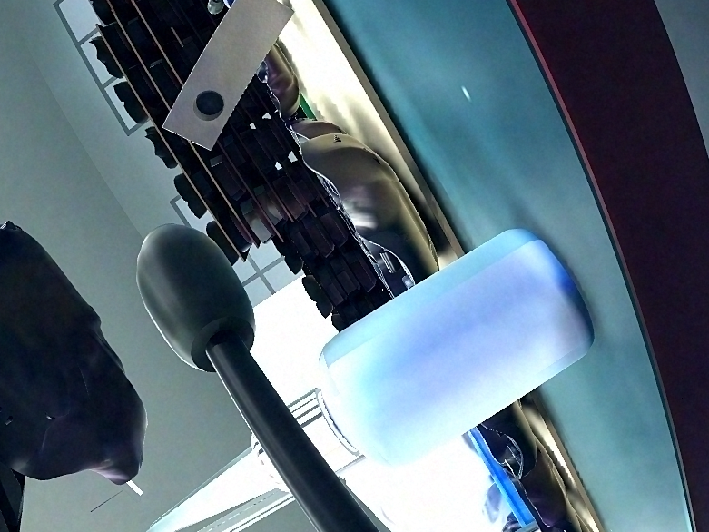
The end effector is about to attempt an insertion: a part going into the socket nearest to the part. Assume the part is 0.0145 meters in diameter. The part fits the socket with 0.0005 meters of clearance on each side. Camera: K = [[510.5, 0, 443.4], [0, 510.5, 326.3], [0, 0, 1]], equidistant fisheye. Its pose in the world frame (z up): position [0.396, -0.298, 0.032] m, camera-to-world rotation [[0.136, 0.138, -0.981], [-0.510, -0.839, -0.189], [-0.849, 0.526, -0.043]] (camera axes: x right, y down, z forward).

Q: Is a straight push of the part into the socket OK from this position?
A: No. Tilt the part's tail end 17° left and 10° toward the top of the picture, pivoting on its leading end. Shift the part 2.2 mm left and 1.5 mm toward the bottom of the picture. Then slide it straight in.
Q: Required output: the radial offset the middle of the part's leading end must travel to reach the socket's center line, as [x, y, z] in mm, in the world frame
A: [-0.2, -0.4, 2.6]
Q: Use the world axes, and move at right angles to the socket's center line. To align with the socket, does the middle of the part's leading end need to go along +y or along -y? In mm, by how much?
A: 0.4 mm -y
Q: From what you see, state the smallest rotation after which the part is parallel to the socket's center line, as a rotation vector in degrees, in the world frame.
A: [-6, -10, 16]
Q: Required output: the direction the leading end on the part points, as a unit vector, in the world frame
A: [-0.68, 0.70, 0.20]
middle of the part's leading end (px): x=167, y=248
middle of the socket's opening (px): x=208, y=105
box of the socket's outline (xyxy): [193, 90, 223, 120]
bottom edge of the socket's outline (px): x=210, y=120
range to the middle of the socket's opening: 26.7 cm
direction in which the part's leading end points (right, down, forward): [-0.62, -0.58, 0.53]
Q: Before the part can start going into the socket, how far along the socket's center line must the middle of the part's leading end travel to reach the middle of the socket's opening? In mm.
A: Hard to tell from nearly end-on: probably 163 to 190 mm. A side view would settle it.
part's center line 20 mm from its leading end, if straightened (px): x=153, y=309
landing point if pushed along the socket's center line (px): x=212, y=101
